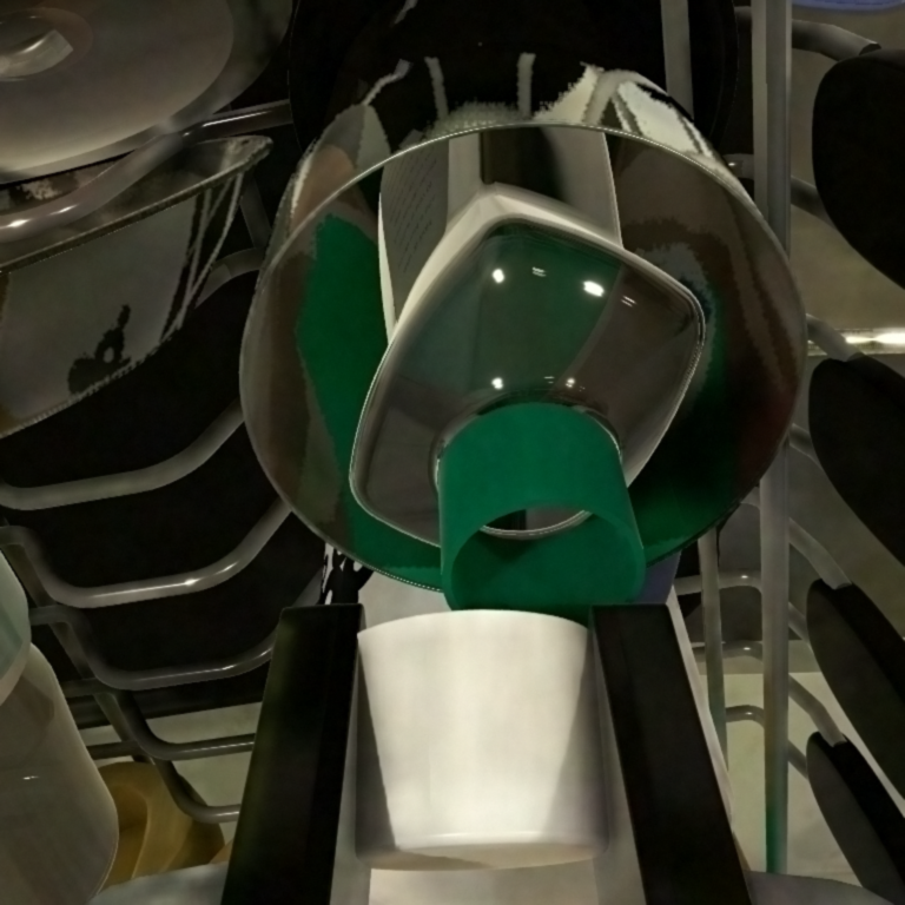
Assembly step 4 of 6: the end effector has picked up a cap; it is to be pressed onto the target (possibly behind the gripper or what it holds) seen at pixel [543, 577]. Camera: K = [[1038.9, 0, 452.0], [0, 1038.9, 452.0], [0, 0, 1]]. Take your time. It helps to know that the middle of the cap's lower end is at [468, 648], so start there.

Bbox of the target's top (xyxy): [441, 499, 645, 647]
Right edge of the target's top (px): [647, 568]
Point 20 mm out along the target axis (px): [566, 746]
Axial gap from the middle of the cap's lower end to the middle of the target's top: 8.7 mm
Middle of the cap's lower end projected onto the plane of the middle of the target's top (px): [465, 581]
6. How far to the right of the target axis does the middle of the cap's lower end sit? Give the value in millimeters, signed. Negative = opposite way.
-7.7
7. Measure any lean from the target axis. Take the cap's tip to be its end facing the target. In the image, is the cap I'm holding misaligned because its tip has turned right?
Yes
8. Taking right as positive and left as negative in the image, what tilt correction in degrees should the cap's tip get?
-2°
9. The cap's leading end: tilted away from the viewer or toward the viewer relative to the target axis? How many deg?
26 deg toward
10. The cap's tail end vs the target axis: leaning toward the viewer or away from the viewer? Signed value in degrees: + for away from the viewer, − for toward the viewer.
26
